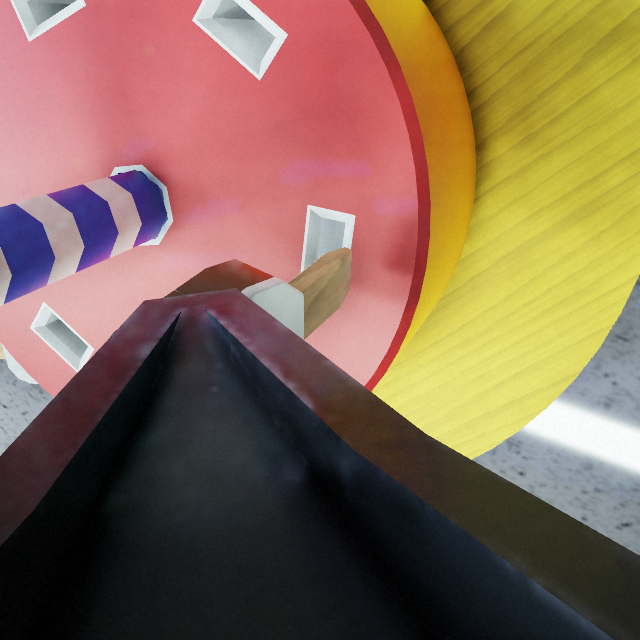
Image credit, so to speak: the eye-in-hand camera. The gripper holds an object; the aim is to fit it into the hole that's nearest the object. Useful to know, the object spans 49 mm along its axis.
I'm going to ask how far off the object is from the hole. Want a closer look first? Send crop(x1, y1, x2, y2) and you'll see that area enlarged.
crop(260, 160, 470, 370)
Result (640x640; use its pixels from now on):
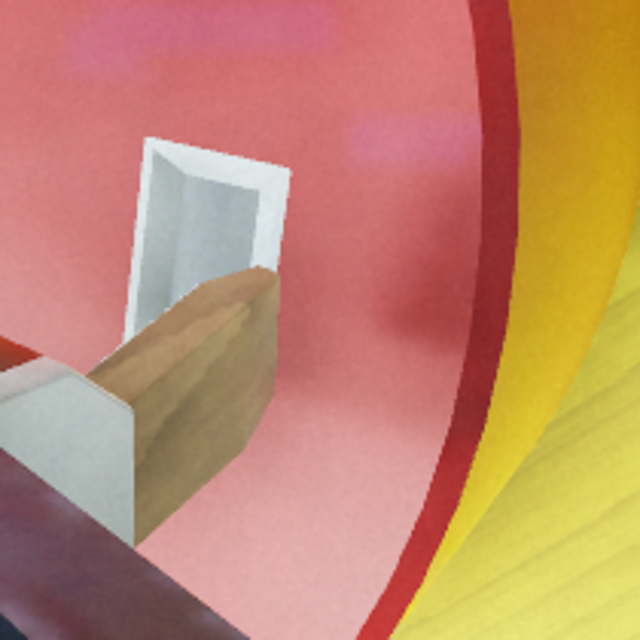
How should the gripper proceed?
Tilt the object's rear end 13.9° to the right and 14.5° toward the top of the picture, pivoting on its leading end. Turn it 2.6° anticlockwise, as seen from its rear end. Shift the object 6 mm to the left. Then push it straight in.
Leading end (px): [267, 329]
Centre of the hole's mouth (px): [201, 282]
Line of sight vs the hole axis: 27.2°
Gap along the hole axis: 6 mm
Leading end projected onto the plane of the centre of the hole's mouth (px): [310, 295]
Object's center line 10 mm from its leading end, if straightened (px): [189, 392]
